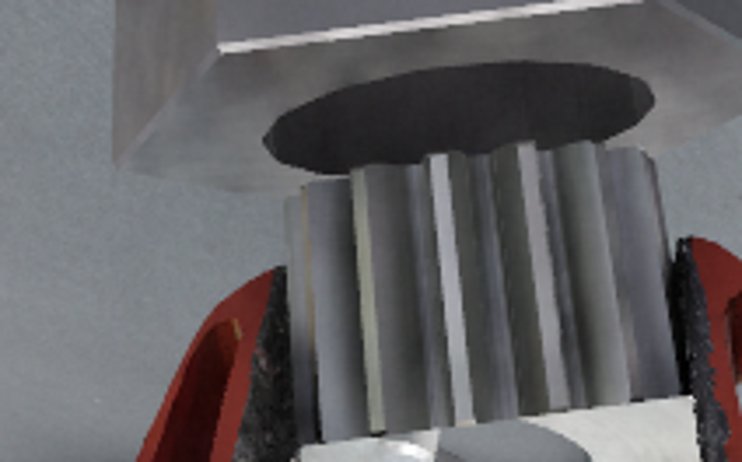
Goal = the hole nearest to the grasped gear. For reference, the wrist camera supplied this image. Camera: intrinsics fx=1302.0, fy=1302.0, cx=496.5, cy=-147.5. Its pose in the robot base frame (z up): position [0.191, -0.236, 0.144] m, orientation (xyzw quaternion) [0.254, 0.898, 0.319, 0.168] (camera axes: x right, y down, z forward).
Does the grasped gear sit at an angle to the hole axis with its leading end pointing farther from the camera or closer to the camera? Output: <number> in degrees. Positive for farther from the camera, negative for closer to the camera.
-4
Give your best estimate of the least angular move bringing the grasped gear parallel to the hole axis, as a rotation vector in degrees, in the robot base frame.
[3, -2, 1]
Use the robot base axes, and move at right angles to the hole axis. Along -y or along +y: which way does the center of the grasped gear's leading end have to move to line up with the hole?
-y
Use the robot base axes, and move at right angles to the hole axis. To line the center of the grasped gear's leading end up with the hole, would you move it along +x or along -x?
-x
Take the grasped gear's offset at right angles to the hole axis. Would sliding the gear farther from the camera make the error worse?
Yes
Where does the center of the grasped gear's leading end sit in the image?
[470, 181]
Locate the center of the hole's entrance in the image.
[461, 127]
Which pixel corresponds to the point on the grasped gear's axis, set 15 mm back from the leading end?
[485, 318]
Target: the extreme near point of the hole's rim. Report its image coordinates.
[454, 65]
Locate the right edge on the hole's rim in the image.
[655, 104]
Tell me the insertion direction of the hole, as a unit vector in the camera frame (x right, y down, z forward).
[-0.12, -0.88, 0.46]
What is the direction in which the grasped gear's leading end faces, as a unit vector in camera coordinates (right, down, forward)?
[-0.12, -0.91, 0.39]
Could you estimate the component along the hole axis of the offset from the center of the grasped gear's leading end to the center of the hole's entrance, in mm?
4.5
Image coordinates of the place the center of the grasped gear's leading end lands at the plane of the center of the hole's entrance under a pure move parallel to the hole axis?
[466, 142]
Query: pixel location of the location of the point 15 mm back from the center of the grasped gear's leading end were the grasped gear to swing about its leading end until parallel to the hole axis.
[484, 318]
